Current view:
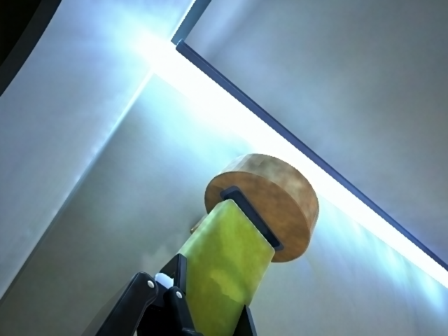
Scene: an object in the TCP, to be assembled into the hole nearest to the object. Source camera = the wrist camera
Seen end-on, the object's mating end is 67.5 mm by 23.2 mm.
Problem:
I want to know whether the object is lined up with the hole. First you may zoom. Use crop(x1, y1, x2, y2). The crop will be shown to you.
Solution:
crop(130, 150, 300, 320)
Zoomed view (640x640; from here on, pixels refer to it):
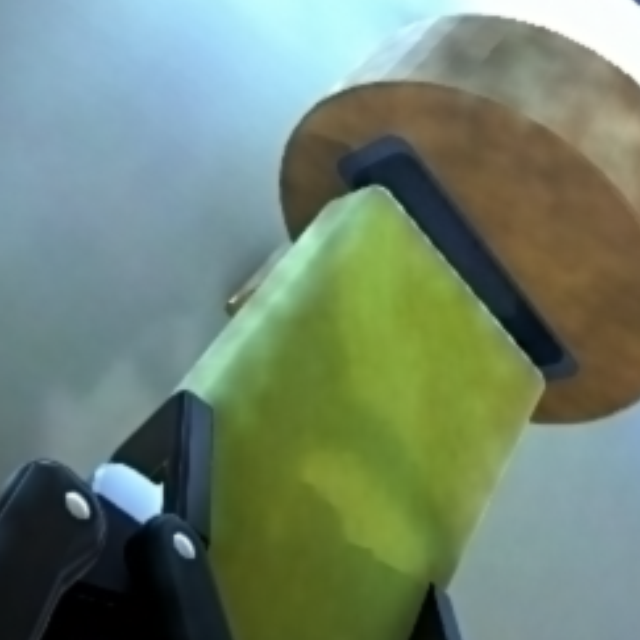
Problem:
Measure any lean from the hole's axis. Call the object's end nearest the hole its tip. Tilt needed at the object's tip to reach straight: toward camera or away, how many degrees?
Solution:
Away, 4.9°
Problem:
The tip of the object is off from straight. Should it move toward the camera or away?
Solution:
away
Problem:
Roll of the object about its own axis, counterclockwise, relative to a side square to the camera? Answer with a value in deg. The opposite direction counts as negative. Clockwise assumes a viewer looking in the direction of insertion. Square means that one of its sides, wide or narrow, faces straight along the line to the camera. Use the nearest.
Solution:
-27.2
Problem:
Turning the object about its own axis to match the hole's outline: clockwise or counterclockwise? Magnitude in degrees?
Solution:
0.0°
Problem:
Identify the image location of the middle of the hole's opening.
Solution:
(455, 266)
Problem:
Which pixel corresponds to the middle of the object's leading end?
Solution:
(440, 286)
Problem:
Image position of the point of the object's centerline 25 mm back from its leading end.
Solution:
(391, 364)
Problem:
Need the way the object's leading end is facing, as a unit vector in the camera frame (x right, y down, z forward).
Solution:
[0.52, -0.55, 0.65]
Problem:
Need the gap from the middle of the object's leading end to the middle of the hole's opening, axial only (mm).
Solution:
8.0
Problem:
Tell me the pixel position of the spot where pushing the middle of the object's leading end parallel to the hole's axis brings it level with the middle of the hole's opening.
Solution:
(454, 265)
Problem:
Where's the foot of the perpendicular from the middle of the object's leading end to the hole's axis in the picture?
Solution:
(442, 287)
